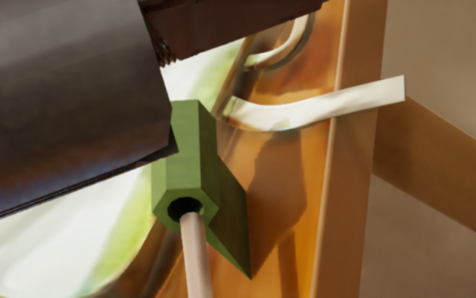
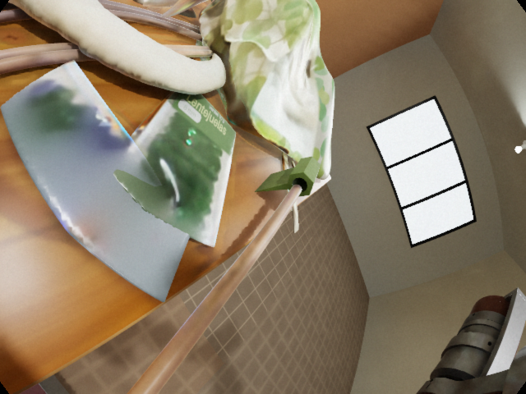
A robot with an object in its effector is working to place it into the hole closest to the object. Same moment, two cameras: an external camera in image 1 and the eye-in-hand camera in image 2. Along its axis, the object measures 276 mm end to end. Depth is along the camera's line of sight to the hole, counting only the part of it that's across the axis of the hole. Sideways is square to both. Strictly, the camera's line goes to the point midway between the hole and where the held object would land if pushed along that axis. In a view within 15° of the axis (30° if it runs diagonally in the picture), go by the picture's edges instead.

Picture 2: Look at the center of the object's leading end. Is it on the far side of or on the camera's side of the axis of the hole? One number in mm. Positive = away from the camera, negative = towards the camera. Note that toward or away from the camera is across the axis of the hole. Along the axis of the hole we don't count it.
2

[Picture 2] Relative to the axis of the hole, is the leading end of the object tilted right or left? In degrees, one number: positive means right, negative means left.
3

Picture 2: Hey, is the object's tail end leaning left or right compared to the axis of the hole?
Left

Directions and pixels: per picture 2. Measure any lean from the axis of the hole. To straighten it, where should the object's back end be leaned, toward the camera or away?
It should be leaned toward the camera.
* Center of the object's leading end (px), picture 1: (191, 219)
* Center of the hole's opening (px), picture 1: (185, 210)
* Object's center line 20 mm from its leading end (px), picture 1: (195, 258)
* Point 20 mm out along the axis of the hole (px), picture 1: (186, 247)
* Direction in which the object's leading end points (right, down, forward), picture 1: [-0.10, -0.70, 0.71]
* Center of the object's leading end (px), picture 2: (297, 188)
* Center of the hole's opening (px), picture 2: (299, 185)
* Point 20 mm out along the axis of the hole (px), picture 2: (294, 194)
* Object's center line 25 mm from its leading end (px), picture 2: (288, 202)
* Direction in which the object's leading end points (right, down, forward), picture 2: [0.41, -0.46, 0.79]
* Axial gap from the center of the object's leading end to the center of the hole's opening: 4 mm
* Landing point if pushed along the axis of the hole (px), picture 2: (298, 186)
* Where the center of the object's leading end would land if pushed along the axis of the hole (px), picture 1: (191, 211)
